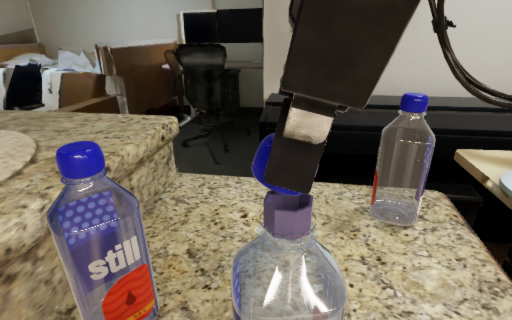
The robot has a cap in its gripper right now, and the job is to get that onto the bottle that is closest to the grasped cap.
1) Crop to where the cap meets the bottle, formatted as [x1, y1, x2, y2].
[230, 130, 370, 270]
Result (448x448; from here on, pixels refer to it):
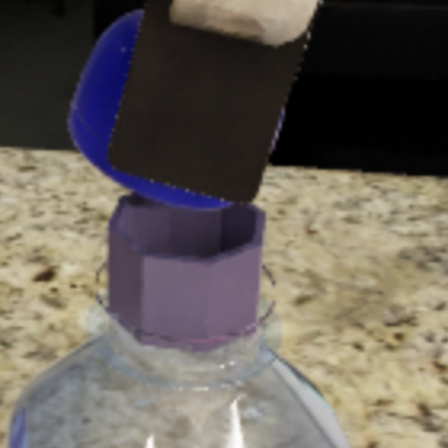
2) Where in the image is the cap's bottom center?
(156, 156)
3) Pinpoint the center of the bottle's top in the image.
(187, 219)
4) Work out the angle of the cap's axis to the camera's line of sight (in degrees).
64.9 deg
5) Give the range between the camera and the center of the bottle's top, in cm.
15.9 cm
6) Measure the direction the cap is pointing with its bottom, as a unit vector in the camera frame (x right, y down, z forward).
[-0.33, 0.86, 0.40]
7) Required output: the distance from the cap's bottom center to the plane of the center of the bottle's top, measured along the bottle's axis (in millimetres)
10.2 mm
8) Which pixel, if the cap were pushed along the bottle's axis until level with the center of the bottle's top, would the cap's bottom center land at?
(155, 211)
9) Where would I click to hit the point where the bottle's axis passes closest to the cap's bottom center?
(189, 163)
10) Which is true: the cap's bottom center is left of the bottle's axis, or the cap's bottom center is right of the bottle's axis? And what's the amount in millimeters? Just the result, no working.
left, 5.3 mm
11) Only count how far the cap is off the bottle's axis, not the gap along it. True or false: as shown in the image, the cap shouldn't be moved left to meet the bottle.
True
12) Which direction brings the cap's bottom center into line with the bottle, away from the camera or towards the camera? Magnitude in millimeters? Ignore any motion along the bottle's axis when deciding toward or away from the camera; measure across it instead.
towards, 2.2 mm
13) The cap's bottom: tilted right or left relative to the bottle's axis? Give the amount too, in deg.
left, 20.4 deg
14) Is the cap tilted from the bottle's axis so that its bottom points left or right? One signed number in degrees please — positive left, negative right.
20.4
